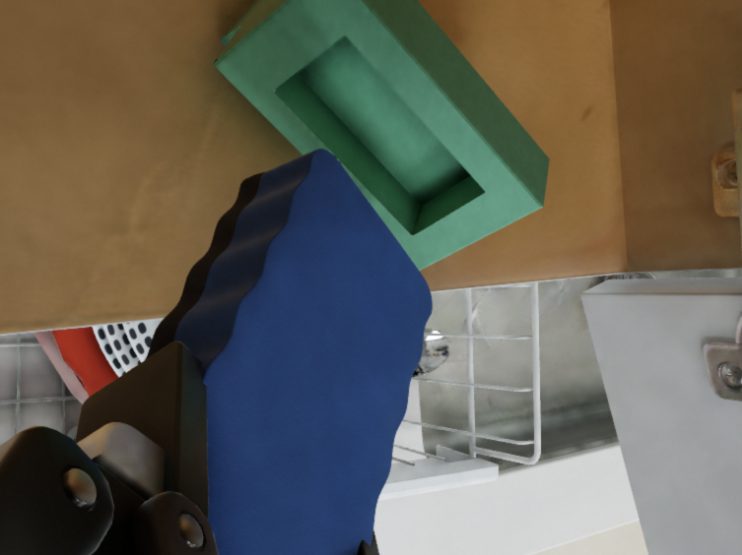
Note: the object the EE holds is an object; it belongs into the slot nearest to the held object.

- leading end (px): (347, 233)
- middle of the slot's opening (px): (381, 143)
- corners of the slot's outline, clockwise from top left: (272, 91), (344, 34), (487, 194), (412, 236)
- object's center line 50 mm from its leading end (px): (282, 391)
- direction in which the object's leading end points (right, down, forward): [0.24, -0.67, 0.70]
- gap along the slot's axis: 34.0 mm
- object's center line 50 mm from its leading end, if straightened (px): (286, 389)
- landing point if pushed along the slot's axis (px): (378, 155)
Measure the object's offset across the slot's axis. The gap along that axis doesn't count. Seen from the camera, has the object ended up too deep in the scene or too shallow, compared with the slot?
Too deep
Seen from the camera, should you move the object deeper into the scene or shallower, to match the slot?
Shallower
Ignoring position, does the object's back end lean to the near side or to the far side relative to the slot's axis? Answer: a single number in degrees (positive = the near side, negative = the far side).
-1
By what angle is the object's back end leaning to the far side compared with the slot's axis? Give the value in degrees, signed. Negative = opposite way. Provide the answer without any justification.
1
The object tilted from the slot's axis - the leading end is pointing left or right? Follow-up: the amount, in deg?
right, 1°
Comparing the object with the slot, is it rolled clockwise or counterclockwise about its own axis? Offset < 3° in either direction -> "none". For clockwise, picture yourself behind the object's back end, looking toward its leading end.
clockwise
